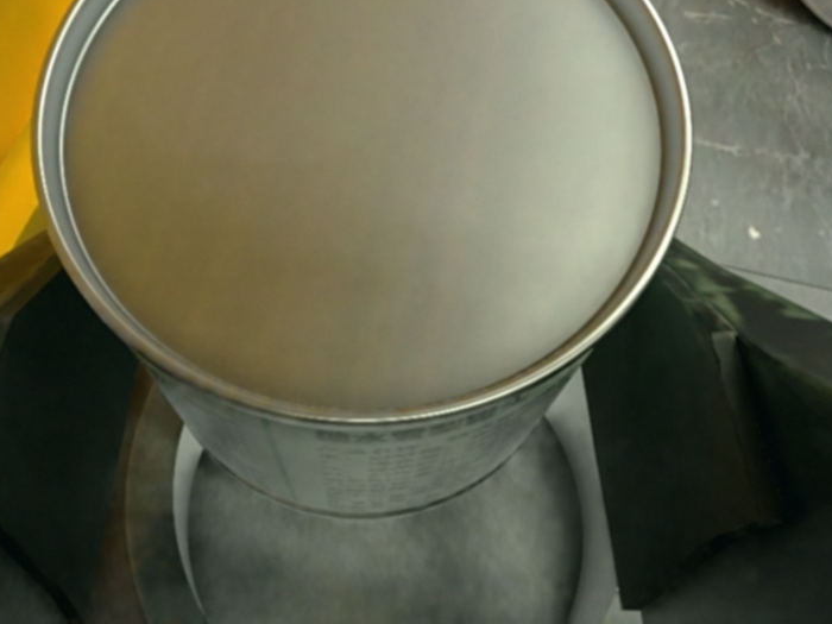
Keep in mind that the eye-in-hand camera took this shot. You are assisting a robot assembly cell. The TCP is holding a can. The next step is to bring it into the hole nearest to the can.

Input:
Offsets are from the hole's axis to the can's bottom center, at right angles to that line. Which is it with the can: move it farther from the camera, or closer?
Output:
Move it closer to the camera, 22.1 mm.

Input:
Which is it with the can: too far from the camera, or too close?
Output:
Too far from the camera, 22.1 mm.

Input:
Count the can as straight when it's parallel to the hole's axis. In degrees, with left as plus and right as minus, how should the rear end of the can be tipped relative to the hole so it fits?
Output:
-3°

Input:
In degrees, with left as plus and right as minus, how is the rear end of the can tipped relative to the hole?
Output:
+3°

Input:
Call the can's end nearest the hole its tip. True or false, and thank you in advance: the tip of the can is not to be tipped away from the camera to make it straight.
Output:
True
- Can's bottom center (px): (362, 306)
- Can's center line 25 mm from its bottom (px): (362, 246)
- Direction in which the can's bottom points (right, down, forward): [-0.01, 0.47, 0.88]
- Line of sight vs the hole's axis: 15°
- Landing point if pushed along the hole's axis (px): (359, 322)
